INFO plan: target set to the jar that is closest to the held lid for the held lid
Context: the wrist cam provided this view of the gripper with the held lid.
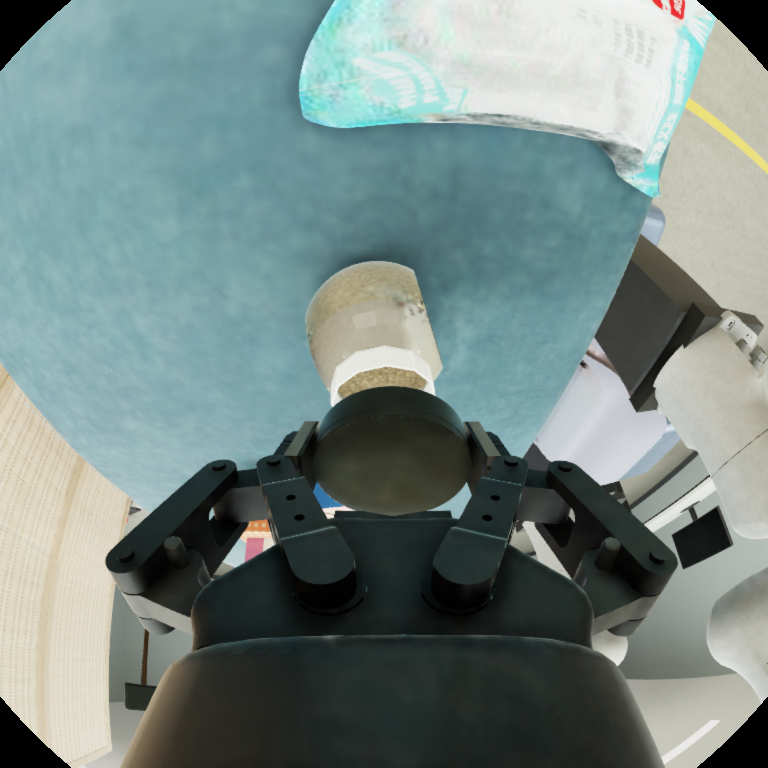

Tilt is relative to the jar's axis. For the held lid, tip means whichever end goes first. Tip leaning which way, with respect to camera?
Away from the camera.
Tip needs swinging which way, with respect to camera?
Toward the camera.
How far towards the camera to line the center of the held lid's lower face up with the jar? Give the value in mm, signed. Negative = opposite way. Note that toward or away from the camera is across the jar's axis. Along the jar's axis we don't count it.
-17.9
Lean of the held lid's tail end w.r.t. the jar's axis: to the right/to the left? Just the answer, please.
Left
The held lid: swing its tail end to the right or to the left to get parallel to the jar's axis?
Right
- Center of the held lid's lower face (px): (391, 445)
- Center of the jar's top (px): (384, 402)
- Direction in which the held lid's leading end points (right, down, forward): [0.02, -0.58, 0.81]
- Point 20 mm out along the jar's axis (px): (387, 432)
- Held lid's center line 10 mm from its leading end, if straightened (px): (394, 465)
